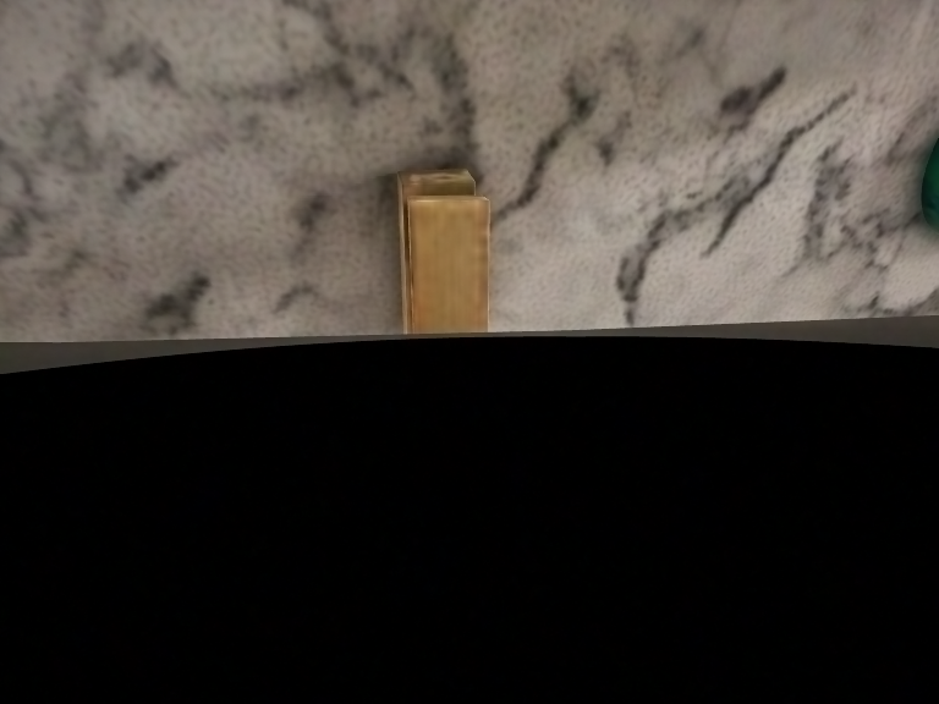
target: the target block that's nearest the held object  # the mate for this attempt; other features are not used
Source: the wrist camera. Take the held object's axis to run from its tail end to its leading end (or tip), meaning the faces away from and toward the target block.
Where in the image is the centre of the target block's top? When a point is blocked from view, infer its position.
[439, 283]

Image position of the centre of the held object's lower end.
[446, 304]

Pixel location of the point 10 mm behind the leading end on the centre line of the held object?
[450, 313]

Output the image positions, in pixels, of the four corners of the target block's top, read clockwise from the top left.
[400, 183], [476, 180], [469, 363], [408, 370]

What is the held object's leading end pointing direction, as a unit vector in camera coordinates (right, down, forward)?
[-0.14, -0.36, 0.92]

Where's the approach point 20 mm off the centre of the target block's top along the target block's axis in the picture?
[449, 311]

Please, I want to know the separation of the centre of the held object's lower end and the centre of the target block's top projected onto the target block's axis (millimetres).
12.2 mm

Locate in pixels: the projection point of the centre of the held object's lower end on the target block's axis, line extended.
[445, 300]

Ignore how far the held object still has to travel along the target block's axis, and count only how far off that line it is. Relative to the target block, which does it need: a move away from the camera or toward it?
toward

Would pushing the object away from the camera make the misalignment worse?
Yes

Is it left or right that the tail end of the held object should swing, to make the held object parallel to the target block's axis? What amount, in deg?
right, 0.2°

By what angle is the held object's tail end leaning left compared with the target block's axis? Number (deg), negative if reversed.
0.2

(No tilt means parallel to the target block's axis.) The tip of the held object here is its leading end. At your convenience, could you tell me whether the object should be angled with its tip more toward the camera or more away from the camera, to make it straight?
Toward

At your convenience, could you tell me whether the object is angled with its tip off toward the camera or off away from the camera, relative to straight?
Away

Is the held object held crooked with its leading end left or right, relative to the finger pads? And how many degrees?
left, 6.2°

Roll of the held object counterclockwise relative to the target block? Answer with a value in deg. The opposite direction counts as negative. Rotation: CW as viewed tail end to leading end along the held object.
-0.6
